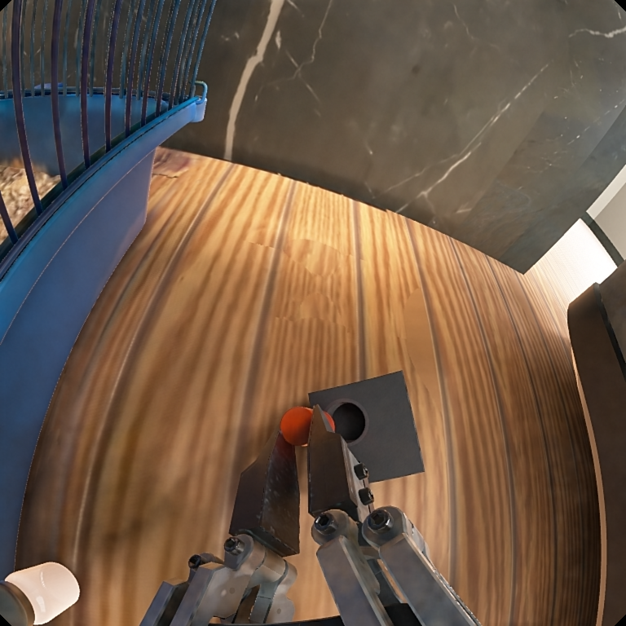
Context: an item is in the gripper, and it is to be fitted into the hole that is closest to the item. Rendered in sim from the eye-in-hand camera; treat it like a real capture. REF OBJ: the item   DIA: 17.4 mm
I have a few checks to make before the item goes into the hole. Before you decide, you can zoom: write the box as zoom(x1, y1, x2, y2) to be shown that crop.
zoom(230, 370, 370, 510)
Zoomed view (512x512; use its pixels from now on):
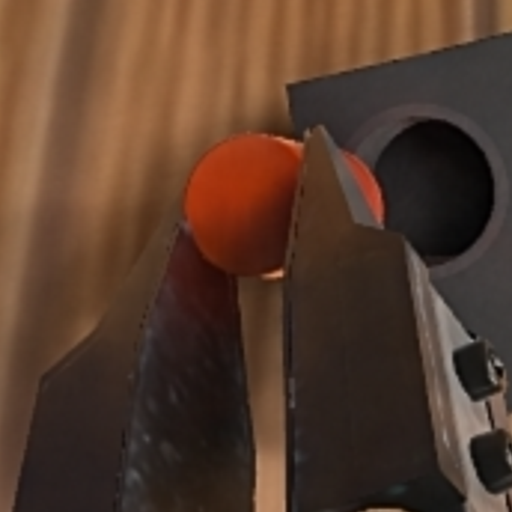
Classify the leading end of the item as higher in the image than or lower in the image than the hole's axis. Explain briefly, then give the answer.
Leading end at [318, 212], hole at [418, 192]
Gap along the axis ≈ 0.8 mm
Pushed straight in, it lands at [320, 211]
Its miss has a component of 19.4 px down in the image
Scale that way ≈ 7.61 px/mm
Offset = 19.4 / 7.61 = 2.5 mm
Final answer: lower
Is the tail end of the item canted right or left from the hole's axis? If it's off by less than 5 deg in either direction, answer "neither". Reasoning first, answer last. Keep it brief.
Leading end at [318, 212]
20 mm back along its center line: [261, 206]
If it were straight, that would be at [265, 221]
The difference has a component of 4.6 px left
At about 8.37 px/mm, that's 4.6 / 8.37 = 0.5 mm
Its tail end leans asin(0.5 / 20) = 1° that way, so its leading end points right
Final answer: neither
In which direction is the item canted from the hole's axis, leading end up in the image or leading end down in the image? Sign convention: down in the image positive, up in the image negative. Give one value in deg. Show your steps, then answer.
Leading end at [318, 212]
20 mm back along its center line: [261, 206]
If it were straight, that would be at [265, 221]
The difference has a component of 14.9 px up in the image
At about 8.68 px/mm, that's 14.9 / 8.68 = 1.7 mm
Its tail end leans asin(1.7 / 20) = 5° that way, so its leading end points down in the image
Final answer: +5
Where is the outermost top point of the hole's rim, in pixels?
[417, 116]
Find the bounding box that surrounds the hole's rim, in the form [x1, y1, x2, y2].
[343, 116, 495, 268]
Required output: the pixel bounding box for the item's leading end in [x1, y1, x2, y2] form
[256, 146, 383, 277]
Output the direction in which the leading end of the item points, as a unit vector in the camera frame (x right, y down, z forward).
[0.33, 0.38, 0.86]
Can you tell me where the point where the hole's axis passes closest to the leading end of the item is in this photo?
[417, 192]
